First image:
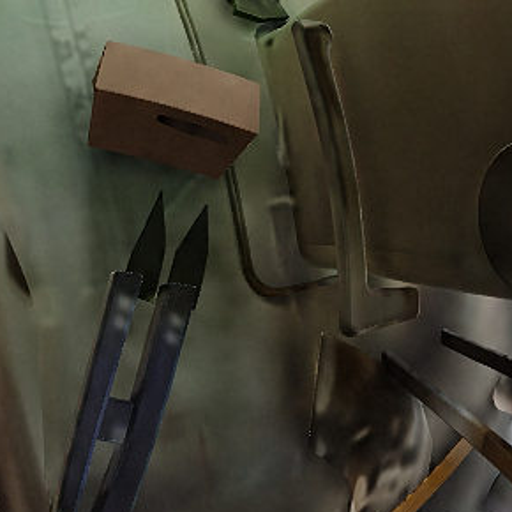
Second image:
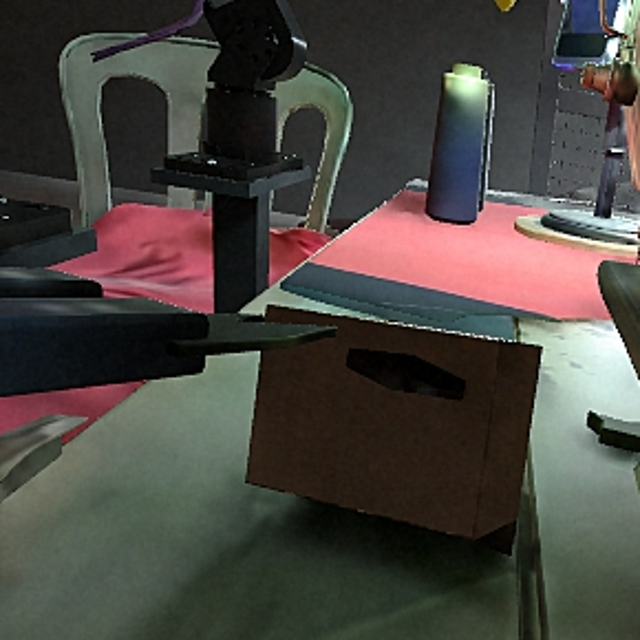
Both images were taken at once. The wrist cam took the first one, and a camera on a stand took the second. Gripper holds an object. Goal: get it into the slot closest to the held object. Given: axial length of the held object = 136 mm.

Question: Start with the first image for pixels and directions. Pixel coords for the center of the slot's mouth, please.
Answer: (194, 129)

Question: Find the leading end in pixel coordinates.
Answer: (184, 197)

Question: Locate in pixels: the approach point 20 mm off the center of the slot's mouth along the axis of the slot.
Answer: (188, 178)

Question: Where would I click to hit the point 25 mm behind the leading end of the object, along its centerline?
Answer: (166, 275)

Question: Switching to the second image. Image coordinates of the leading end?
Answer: (300, 325)

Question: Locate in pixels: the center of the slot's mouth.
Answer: (404, 372)

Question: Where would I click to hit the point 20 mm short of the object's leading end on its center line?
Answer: (196, 330)

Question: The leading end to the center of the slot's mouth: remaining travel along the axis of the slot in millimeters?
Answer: 30.4 mm

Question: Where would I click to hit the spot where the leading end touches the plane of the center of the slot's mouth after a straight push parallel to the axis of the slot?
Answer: (400, 336)

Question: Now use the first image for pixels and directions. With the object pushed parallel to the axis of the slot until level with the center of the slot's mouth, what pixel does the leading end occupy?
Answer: (195, 117)

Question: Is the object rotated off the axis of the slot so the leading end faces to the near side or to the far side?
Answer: Near side

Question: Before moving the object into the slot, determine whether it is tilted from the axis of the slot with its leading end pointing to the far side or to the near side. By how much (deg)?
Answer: 6° to the near side

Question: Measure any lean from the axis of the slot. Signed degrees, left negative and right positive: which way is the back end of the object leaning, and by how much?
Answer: -4°

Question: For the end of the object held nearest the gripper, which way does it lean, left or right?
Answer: left

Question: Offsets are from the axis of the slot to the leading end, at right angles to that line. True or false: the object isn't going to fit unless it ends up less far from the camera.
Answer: False

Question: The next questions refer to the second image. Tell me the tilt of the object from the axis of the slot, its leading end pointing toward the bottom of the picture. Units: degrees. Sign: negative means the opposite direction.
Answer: -6

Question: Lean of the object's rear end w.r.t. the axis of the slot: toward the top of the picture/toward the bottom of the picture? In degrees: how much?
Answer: 6° down
